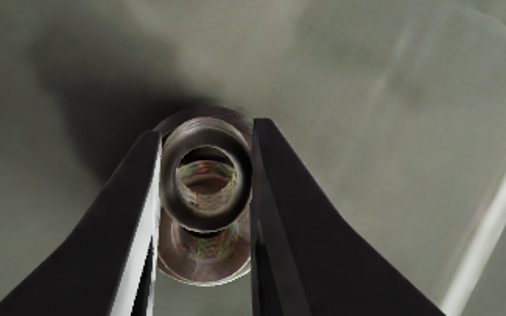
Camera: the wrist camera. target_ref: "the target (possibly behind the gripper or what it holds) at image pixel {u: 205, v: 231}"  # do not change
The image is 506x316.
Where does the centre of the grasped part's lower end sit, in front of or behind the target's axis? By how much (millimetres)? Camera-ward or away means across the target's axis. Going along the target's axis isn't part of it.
12.9 mm in front
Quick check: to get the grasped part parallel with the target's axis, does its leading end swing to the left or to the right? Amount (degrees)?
0°
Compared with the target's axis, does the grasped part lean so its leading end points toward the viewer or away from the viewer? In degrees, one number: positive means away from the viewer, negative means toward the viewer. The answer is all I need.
8
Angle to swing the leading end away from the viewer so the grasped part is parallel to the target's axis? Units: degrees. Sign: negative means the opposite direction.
-8
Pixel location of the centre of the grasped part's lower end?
[205, 164]
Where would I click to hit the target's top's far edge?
[205, 286]
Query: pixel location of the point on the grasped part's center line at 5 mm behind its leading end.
[205, 172]
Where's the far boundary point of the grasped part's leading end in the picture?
[205, 214]
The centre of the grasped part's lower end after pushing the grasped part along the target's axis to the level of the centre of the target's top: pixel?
[205, 158]
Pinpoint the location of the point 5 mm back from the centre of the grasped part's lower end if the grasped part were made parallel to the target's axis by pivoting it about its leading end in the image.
[205, 177]
